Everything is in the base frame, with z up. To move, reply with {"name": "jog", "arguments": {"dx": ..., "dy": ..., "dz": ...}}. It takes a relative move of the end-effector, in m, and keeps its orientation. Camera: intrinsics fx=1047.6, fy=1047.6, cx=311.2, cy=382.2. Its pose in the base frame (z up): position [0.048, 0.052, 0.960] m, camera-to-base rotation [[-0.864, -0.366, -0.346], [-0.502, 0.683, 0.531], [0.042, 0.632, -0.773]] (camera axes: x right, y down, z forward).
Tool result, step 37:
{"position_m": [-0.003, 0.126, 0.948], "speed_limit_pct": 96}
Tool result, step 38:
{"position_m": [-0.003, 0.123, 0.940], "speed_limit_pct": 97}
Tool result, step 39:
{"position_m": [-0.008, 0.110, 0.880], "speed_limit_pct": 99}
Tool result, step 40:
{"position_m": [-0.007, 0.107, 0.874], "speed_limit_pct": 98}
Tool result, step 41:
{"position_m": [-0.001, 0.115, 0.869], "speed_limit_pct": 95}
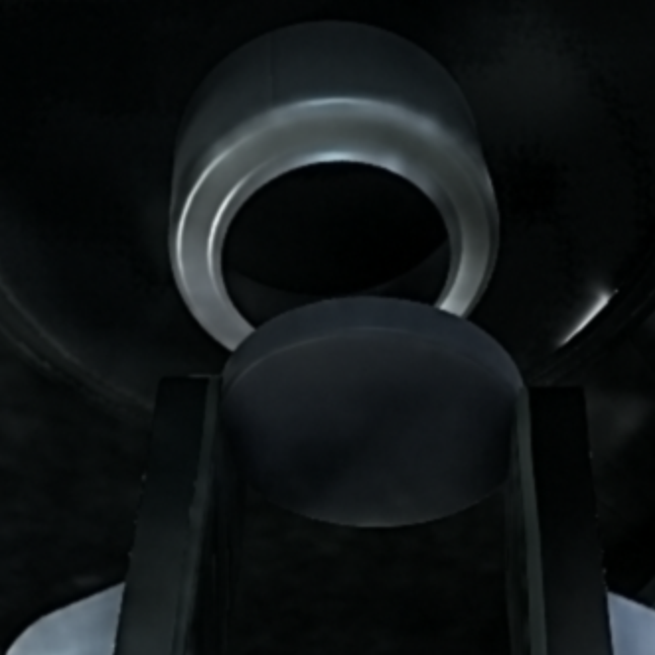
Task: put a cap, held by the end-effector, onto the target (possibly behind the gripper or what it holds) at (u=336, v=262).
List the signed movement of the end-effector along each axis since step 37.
[0.002, -0.011, -0.079]
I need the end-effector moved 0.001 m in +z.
{"name": "jog", "arguments": {"dx": 0.000, "dy": 0.000, "dz": 0.001}}
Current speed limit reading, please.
95%
